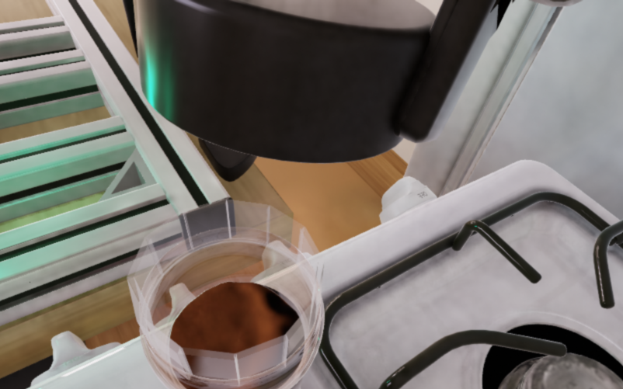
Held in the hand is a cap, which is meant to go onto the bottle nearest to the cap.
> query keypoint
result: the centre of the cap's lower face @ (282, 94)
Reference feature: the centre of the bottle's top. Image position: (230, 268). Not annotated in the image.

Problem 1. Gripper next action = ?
Tilt the cap's upper end 5.8° left and 9.9° closer to the camera, pivoting on its lower end. Shift the cap 12 mm left and 17 mm closer to the camera. Then guide it straight on.
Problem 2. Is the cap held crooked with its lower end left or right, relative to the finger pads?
right
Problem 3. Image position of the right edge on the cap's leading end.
(402, 111)
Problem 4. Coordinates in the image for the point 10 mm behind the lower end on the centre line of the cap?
(289, 39)
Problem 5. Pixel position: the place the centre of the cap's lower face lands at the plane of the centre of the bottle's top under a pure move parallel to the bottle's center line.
(277, 212)
